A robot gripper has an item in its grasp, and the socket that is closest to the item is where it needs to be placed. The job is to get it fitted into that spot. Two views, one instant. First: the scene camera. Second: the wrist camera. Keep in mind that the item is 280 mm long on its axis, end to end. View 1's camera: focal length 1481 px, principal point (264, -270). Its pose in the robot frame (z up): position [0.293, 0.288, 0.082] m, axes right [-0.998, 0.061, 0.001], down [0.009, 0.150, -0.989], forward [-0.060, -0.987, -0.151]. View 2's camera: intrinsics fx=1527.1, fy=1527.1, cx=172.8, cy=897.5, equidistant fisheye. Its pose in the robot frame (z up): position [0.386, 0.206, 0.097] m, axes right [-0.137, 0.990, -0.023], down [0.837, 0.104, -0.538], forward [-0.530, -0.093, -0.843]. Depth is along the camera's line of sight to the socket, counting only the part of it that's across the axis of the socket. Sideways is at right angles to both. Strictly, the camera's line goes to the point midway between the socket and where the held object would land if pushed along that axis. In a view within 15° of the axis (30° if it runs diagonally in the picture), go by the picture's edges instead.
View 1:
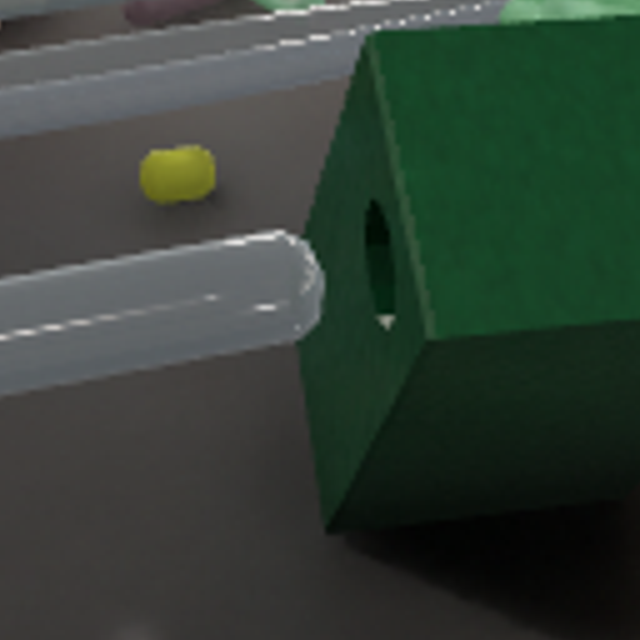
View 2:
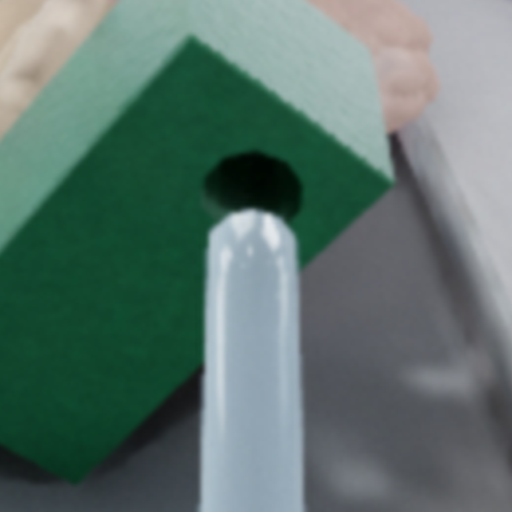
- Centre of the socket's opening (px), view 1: (379, 262)
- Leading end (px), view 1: (323, 278)
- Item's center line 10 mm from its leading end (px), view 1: (174, 305)
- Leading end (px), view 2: (251, 228)
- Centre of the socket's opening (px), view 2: (252, 194)
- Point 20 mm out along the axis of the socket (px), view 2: (257, 340)
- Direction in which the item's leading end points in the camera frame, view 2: [0.03, -0.89, 0.45]
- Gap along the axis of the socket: 4 mm
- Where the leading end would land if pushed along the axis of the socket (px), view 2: (250, 203)
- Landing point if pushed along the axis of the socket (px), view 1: (379, 272)
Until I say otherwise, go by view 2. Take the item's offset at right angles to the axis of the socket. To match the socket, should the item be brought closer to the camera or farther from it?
Closer
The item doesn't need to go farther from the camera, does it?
No, it doesn't.
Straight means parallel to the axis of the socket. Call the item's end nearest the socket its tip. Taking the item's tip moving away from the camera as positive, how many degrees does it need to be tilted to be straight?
6°
